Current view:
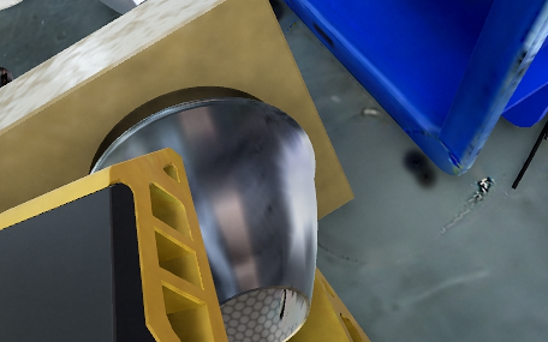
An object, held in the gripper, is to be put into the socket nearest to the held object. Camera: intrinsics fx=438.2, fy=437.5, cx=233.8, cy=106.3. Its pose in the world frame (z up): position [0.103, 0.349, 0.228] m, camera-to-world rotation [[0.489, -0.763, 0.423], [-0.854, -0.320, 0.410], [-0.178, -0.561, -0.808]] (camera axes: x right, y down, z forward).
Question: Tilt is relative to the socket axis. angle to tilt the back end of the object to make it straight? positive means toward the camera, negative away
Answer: +3°
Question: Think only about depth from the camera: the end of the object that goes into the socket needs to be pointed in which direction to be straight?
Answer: Away from the camera
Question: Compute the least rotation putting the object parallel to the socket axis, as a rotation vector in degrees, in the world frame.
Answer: [-2, 3, 2]
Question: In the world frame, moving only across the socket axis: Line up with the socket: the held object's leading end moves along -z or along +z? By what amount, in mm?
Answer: -z, 7.7 mm
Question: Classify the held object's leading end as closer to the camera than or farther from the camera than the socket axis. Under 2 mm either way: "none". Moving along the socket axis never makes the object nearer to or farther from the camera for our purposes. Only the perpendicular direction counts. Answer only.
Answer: Closer
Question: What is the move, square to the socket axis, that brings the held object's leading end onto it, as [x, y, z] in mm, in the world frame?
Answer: [-3.0, -1.2, -7.7]
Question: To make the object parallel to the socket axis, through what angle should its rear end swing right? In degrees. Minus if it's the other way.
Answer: 2
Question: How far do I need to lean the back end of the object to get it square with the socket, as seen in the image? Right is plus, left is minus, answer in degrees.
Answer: 2°
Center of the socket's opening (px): (196, 178)
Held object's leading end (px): (206, 196)
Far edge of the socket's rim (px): (221, 243)
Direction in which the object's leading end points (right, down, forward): [-0.29, -0.54, 0.79]
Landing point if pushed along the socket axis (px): (192, 161)
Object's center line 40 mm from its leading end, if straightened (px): (247, 300)
